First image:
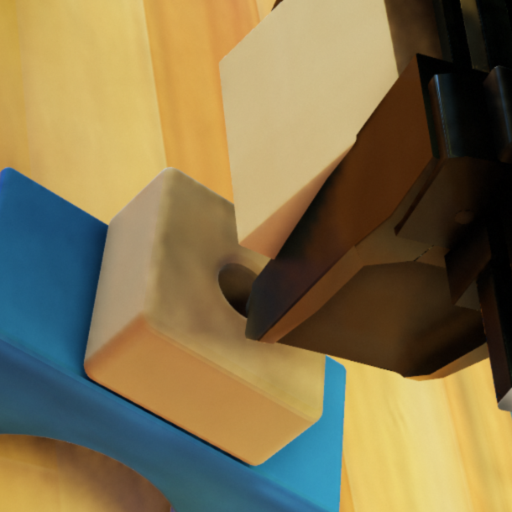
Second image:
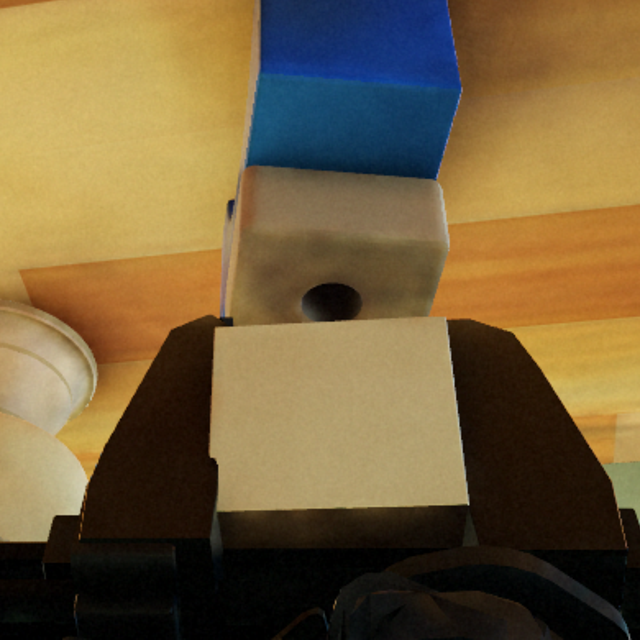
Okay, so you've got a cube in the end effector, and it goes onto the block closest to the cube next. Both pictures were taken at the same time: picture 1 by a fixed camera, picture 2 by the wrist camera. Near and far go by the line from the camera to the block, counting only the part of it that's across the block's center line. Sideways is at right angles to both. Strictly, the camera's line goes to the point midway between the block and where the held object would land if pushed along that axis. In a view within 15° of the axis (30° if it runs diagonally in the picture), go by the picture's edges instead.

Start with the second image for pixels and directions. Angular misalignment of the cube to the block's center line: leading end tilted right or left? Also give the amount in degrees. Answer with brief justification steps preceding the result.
Leading end at x=333, y=391
20 mm back along its center line: x=338, y=515
If it were straight, that would be at x=339, y=514
The difference has a component of 0.4 px left
At about 8.05 px/mm, that's 0.4 / 8.05 = 0.0 mm
Its tail end leans asin(0.0 / 20) = 0° that way
=> 0°
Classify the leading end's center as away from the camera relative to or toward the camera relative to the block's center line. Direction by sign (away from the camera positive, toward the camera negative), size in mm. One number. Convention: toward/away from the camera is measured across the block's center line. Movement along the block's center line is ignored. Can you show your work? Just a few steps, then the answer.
The second image: leading end at x=333, y=391, block at x=331, y=304
The first image: leading end at x=318, y=192, block at x=245, y=288
Let g be the gap along the axis, d the offset away from the second image's camera, and s the offset to the right in the second image
s ≈ -0.2 mm
In the second image it looks 11.8 mm out along the axis: 0.73 g + 0.68 d = 11.8
In the first image it looks -3.2 mm across the axis (down is positive): 0.77 d - 0.64 s = -3.2
Solving: g = 20.2 mm, d = -4.3 mm
=> -4.3
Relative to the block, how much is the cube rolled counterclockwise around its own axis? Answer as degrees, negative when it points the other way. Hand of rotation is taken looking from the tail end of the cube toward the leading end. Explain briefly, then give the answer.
Across its leading end, its midline runs from x=226, y=396 to x=444, y=386
Matched to the block, that would run from x=226, y=382 to x=442, y=400
So it's rolled about 11° counterclockwise
=> 11
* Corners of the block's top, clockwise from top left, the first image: x=167, y=157, x=334, y=262, x=326, y=423, x=142, y=319
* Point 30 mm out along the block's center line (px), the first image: x=395, y=160
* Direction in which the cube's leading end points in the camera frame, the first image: [-0.67, 0.51, 0.54]
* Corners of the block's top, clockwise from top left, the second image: x=240, y=225, x=454, y=242, x=413, y=375, x=222, y=360
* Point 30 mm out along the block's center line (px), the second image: x=338, y=468
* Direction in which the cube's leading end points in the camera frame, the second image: [0.07, -0.72, 0.69]
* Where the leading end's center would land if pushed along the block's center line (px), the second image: x=329, y=284
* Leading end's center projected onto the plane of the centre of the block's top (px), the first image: x=219, y=278
